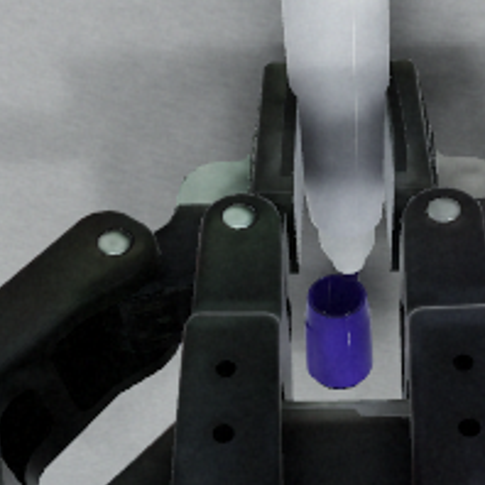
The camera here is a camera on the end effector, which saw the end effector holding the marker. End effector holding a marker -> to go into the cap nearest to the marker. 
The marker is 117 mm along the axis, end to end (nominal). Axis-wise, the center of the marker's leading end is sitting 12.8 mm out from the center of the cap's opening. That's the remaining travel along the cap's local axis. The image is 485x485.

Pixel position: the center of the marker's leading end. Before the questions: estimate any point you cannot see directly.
[351, 278]
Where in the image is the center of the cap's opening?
[336, 295]
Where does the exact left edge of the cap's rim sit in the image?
[311, 296]
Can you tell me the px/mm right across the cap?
4.1
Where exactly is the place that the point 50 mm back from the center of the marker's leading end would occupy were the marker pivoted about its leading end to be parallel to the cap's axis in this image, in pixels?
[347, 111]
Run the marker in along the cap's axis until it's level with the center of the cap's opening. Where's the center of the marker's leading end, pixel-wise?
[352, 311]
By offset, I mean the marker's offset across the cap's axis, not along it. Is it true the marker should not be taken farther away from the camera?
No
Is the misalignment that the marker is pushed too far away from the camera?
No
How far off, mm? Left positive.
-3.5 mm
